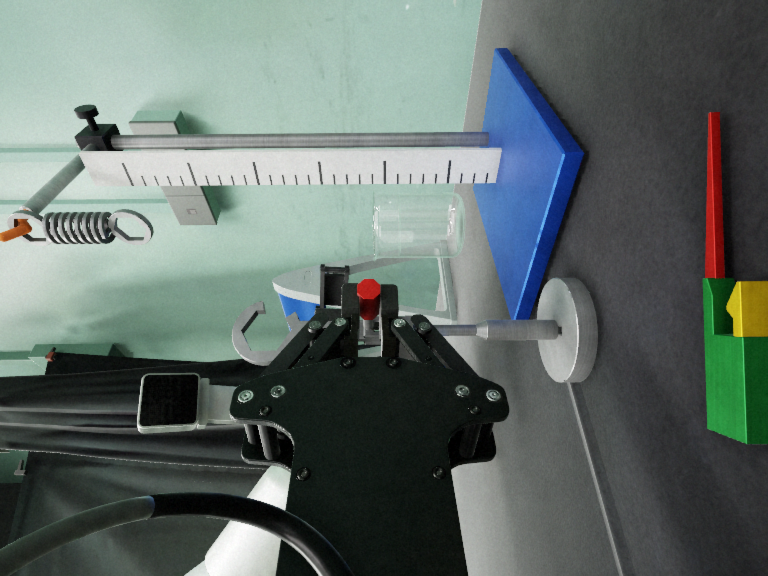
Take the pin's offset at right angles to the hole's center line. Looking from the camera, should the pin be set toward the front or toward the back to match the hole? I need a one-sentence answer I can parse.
It should be set toward the back.

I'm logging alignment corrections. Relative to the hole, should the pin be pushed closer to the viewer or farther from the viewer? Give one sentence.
It should be pushed farther from the viewer.

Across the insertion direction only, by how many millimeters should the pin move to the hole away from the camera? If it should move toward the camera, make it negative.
+1.9 mm

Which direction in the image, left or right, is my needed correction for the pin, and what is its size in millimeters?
Right, 4.6 mm

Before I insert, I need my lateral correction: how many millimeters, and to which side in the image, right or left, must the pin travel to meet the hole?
4.6 mm, right

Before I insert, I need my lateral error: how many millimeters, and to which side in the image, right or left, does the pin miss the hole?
4.6 mm, left
